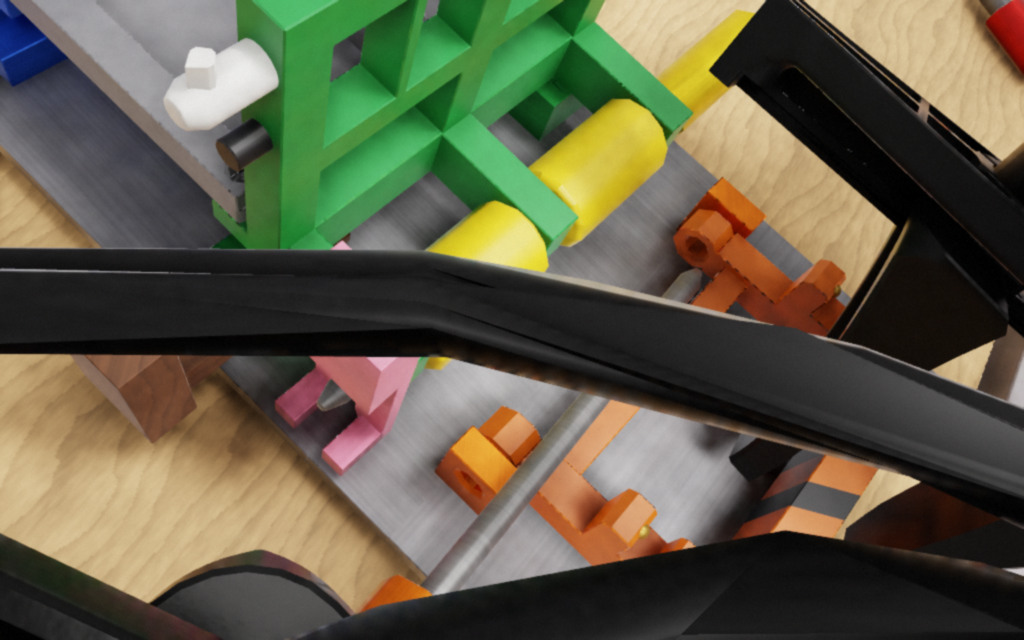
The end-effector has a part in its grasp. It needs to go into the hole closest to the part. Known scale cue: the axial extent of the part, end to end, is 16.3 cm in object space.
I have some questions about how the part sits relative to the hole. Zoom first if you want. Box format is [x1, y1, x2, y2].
[640, 180, 790, 330]
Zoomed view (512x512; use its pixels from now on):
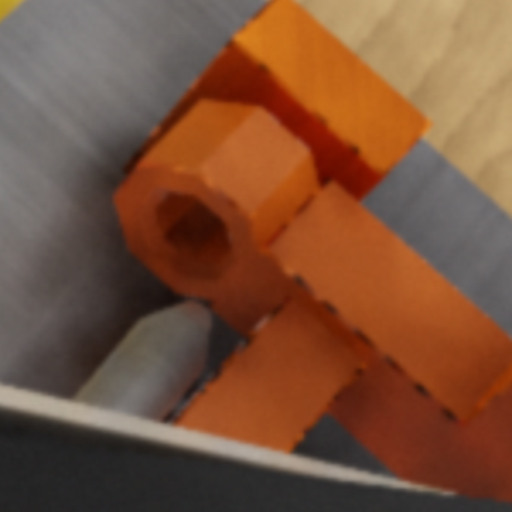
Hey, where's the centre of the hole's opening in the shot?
(186, 234)
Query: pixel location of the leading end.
(196, 314)
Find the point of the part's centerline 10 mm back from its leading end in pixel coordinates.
(140, 382)
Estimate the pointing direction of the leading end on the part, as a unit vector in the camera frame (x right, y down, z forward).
[0.56, -0.54, 0.63]
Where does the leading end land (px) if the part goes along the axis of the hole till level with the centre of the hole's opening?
(248, 258)
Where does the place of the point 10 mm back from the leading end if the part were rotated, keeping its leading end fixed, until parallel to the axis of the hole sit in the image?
(123, 392)
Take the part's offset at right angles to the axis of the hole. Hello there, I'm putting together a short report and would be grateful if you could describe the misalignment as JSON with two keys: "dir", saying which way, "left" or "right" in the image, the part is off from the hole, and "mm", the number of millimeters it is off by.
{"dir": "right", "mm": 4.8}
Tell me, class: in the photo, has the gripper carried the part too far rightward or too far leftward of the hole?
It has carried it too far rightward.
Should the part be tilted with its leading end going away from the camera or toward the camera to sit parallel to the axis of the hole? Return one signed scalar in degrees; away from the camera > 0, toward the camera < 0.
-12
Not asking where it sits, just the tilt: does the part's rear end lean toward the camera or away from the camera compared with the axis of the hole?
Toward
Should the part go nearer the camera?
No
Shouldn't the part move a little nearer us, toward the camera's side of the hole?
No
